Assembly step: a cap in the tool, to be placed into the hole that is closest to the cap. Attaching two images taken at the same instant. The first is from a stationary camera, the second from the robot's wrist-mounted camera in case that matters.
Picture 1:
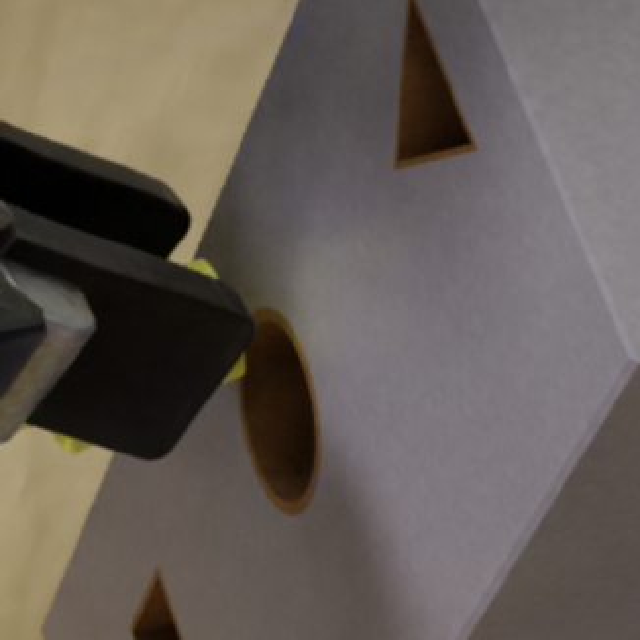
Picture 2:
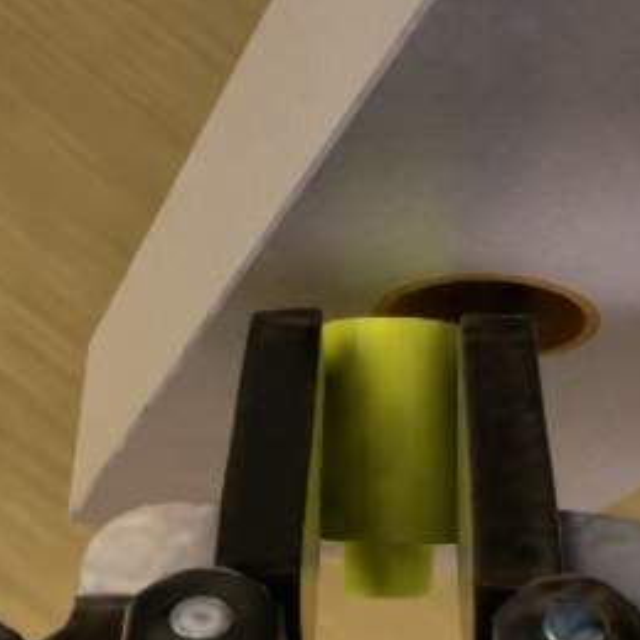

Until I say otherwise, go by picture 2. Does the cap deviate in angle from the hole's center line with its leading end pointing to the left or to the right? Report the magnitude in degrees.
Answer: 1° left
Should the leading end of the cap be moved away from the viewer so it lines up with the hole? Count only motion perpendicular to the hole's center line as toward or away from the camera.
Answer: Yes
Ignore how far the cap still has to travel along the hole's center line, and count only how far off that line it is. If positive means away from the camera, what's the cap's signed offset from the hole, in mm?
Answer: -7.5 mm
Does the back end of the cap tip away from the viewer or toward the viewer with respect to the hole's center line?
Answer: Away
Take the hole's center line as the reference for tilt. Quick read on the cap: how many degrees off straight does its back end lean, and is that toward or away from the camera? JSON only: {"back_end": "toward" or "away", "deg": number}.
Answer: {"back_end": "away", "deg": 14}
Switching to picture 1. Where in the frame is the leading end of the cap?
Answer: (221, 317)
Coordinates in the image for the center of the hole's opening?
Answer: (278, 411)
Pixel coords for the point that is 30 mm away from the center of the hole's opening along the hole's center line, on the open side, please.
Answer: (33, 449)
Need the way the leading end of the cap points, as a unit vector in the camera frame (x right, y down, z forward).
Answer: [0.87, -0.33, 0.36]
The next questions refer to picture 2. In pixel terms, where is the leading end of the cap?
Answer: (393, 327)
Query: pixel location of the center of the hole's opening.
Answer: (485, 320)
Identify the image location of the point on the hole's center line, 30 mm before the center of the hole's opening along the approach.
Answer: (480, 590)
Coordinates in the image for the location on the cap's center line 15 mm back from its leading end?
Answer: (391, 471)
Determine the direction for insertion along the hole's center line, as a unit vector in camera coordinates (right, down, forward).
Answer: [0.05, -0.91, 0.41]
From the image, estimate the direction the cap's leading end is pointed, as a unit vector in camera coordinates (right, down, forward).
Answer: [0.02, -0.98, 0.17]
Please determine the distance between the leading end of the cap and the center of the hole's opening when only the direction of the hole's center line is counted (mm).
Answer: 4.3
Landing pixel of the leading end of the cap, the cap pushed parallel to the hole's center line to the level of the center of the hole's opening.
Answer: (395, 290)
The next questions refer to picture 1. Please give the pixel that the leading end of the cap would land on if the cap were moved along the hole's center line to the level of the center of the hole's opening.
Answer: (255, 312)
